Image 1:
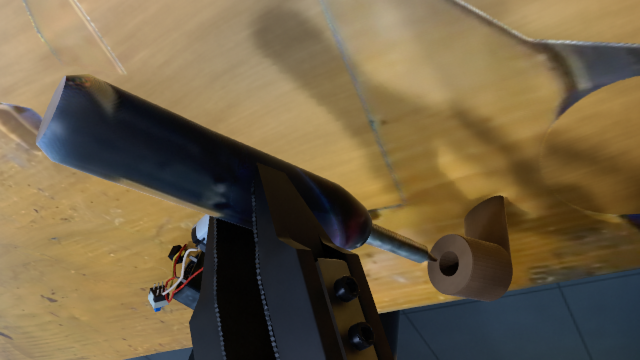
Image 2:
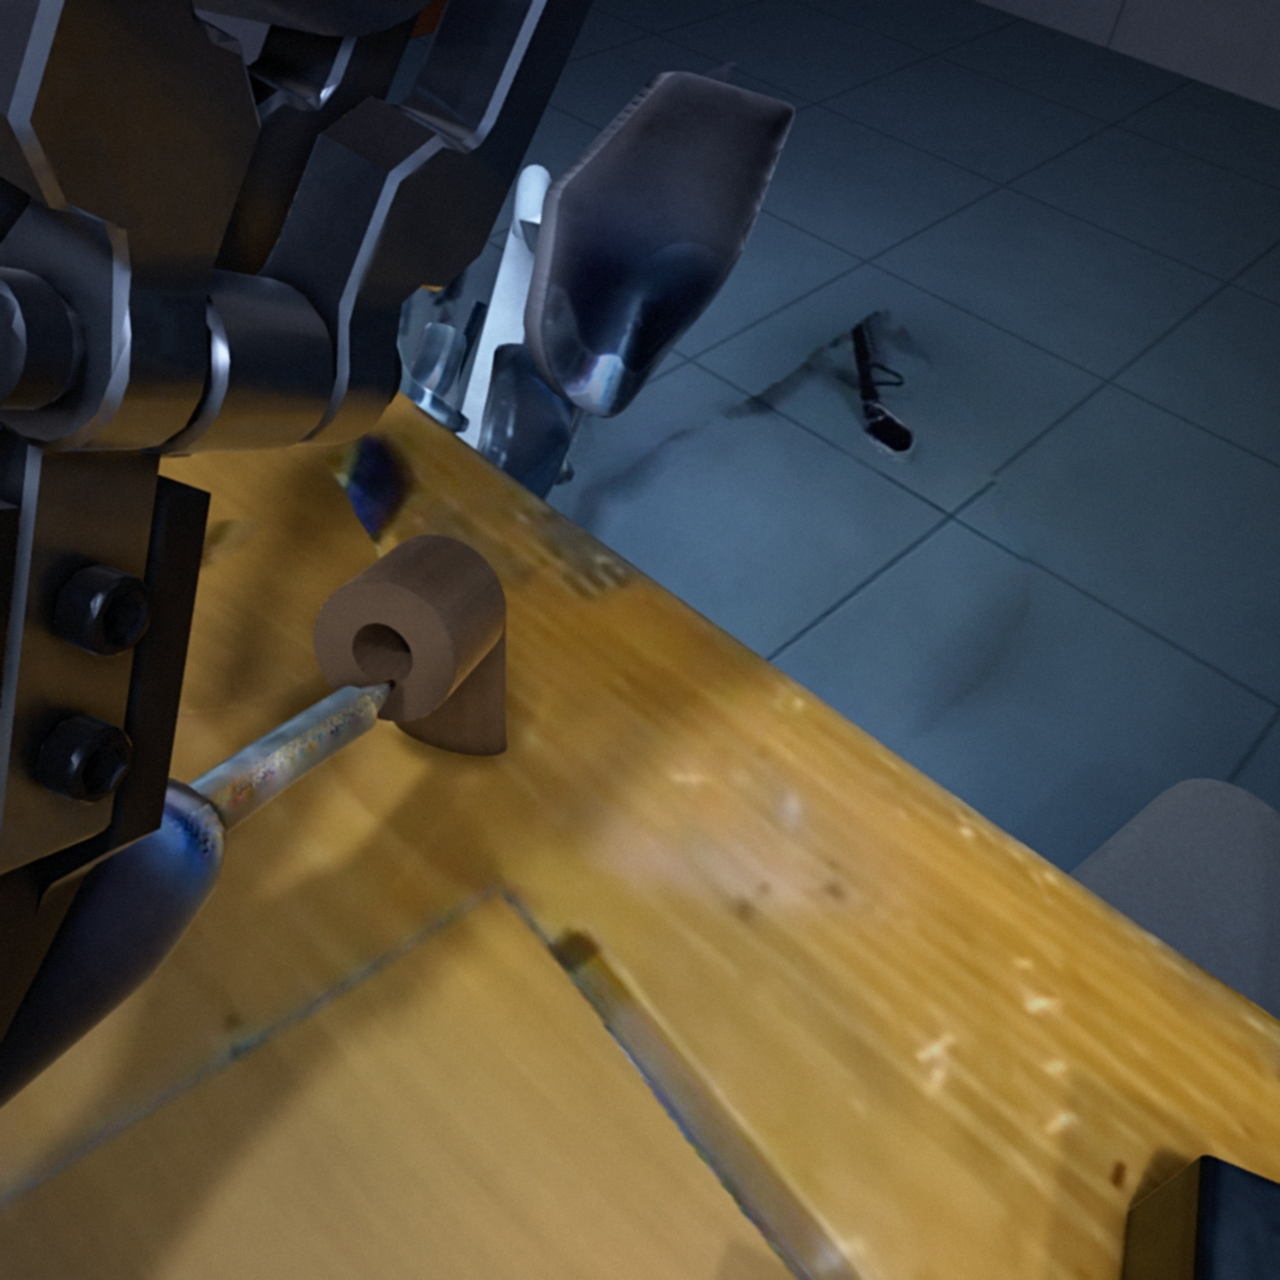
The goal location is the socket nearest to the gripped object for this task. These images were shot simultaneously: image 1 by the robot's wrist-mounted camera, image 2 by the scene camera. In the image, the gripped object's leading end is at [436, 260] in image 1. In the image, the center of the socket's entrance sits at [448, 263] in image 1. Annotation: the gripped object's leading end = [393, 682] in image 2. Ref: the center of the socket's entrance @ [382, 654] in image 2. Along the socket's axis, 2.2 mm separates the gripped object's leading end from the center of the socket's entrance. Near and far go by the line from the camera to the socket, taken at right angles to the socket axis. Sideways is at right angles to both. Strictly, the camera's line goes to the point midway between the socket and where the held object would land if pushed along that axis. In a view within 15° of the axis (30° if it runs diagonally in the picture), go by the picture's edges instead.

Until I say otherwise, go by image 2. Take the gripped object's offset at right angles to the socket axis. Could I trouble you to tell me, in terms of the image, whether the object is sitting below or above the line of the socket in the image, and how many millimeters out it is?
Below, 3.9 mm
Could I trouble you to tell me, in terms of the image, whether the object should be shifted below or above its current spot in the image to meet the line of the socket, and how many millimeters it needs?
Above, 3.9 mm
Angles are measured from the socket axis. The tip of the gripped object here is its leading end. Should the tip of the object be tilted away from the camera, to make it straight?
Yes
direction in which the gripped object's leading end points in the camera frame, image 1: [0.76, 0.34, 0.55]
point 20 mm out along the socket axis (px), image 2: [311, 718]
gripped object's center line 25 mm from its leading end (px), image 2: [279, 768]
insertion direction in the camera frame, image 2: [0.24, -0.39, 0.89]
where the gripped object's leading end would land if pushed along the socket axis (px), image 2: [400, 675]
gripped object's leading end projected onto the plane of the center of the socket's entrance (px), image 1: [441, 261]
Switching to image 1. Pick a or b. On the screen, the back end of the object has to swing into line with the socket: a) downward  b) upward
a
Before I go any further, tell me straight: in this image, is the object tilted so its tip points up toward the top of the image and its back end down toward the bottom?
No
